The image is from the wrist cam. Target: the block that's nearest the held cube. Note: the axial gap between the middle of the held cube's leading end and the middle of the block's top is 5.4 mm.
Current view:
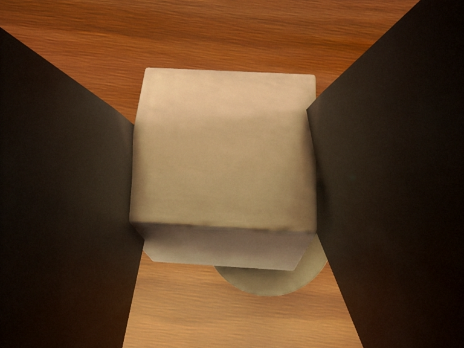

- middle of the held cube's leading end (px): [228, 202]
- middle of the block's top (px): [269, 228]
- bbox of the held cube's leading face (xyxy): [152, 142, 296, 271]
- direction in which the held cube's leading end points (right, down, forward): [0.02, 0.40, 0.91]
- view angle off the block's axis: 7°
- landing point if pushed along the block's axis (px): [227, 203]
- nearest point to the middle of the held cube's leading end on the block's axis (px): [272, 228]

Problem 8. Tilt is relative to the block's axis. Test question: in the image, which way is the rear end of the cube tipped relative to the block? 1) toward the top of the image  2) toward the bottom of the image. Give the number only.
1

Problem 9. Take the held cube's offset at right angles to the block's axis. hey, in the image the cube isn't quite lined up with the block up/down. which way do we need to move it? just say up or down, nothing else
down

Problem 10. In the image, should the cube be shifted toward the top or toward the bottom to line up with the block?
Toward the bottom

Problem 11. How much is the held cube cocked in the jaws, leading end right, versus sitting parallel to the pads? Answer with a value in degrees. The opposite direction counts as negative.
0

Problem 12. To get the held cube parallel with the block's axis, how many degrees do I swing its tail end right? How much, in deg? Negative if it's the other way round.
2

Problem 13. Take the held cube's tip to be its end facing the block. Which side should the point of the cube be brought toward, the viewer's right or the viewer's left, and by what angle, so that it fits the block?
The viewer's left, 2°

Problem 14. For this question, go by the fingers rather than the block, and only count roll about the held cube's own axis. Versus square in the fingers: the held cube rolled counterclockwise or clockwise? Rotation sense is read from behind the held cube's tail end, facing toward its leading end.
clockwise
